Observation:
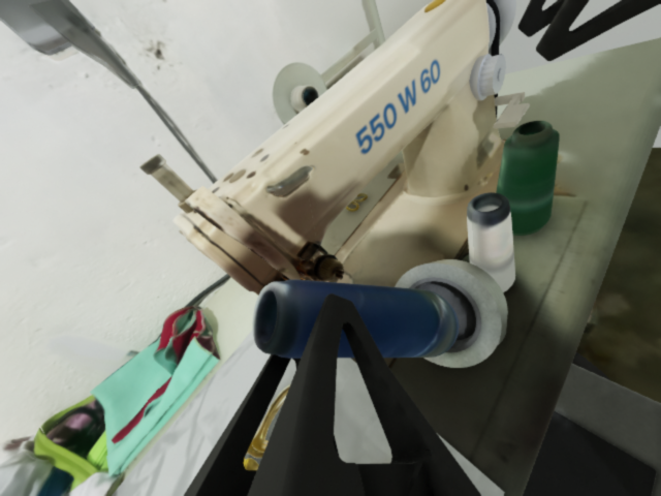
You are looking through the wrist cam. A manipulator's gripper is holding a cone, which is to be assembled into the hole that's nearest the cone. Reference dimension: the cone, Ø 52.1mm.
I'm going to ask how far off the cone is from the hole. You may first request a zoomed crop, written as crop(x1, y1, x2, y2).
crop(140, 116, 520, 496)
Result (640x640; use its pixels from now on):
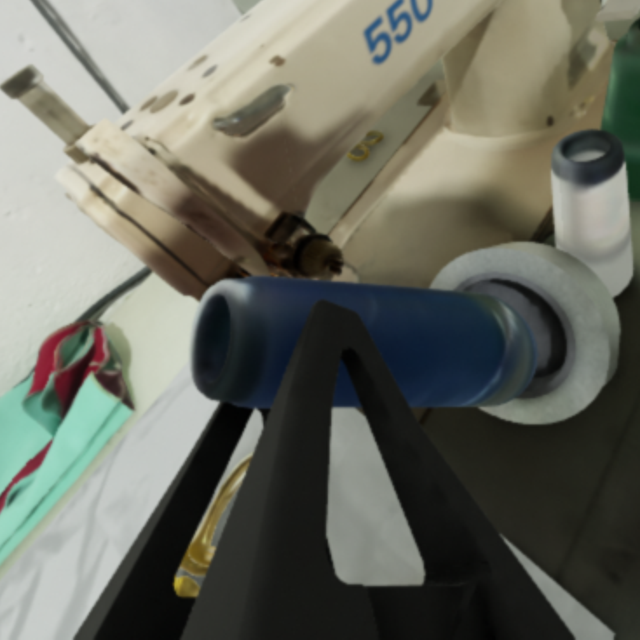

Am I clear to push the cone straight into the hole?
Not yet. Swing the cone's rear end 10° right and 14° toward the bottom of the picture, pivoting on its leading end. Move the cone 3.6 mm right and 5.7 mm toward the top of the picture. Then push it straight in.

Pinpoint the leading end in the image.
[489, 347]

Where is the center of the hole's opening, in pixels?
[501, 334]

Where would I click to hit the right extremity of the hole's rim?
[567, 348]

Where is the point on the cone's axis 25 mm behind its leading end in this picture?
[461, 346]

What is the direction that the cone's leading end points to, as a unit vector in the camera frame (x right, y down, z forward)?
[0.77, 0.21, 0.60]

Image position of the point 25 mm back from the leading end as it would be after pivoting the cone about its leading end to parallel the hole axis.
[469, 362]
